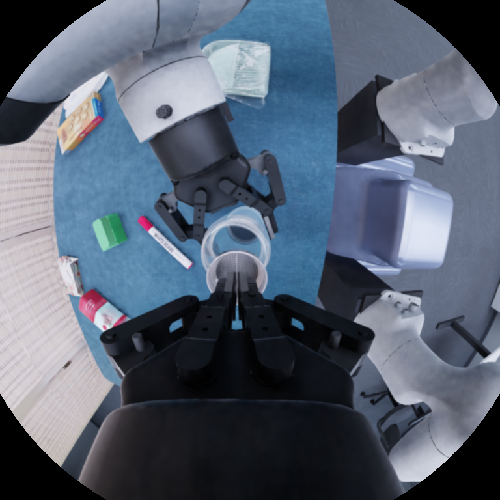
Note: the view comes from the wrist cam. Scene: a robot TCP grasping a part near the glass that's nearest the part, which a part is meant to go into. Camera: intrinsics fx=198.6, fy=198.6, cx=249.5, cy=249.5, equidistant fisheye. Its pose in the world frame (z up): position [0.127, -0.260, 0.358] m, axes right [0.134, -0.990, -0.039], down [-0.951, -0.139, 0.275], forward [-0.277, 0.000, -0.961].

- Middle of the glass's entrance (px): [233, 256]
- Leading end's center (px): [237, 272]
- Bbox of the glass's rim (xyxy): [203, 226, 264, 284]
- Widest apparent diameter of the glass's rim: 61 px
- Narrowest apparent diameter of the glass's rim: 57 px
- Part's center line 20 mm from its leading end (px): [236, 283]
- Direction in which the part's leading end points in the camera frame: [-0.04, -0.34, 0.94]
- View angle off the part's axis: 26.4 deg

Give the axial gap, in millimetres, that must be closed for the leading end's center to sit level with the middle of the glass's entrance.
Can't tell exactly from this far: probably 0 to 19 mm. A closer look would settle it.
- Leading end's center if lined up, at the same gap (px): [232, 258]
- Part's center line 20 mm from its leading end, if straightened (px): [234, 281]
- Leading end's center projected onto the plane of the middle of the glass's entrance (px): [237, 270]

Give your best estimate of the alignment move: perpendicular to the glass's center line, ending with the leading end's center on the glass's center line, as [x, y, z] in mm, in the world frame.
[12.4, 5.3, 0.0]

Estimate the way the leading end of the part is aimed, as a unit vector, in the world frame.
[0.06, 0.09, -0.99]

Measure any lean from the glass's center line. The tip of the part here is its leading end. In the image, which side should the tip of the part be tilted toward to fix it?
Right

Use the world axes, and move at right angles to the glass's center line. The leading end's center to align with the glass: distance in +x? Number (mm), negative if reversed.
12.4

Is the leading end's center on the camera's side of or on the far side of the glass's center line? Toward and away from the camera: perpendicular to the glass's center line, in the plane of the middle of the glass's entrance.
Far side

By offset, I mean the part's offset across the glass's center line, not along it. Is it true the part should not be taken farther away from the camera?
Yes
